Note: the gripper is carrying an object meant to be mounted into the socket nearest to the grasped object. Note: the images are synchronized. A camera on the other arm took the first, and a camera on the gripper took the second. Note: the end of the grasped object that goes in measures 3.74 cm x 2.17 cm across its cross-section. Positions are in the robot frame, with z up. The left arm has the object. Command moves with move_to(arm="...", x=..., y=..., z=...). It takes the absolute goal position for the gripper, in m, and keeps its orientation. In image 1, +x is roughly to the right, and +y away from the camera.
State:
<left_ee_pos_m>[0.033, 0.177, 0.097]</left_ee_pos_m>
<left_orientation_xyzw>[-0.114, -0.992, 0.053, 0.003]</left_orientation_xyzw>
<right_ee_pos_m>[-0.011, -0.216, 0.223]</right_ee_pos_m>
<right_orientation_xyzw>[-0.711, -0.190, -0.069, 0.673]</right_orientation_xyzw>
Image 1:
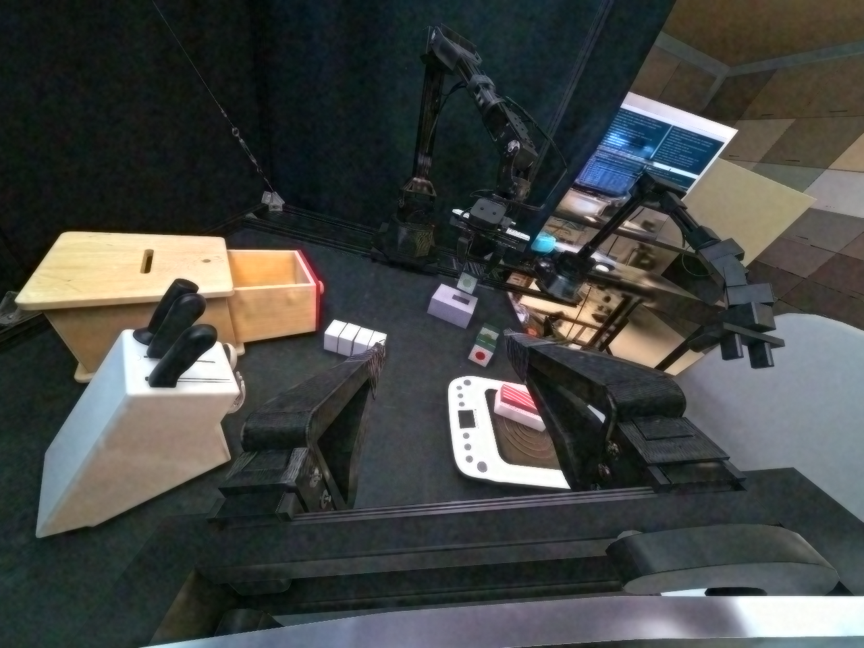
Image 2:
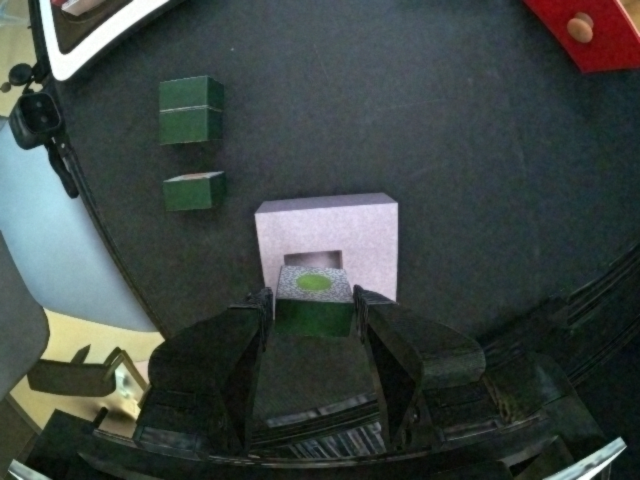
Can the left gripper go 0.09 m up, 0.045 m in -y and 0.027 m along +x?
move_to(arm="left", x=0.060, y=0.132, z=0.187)
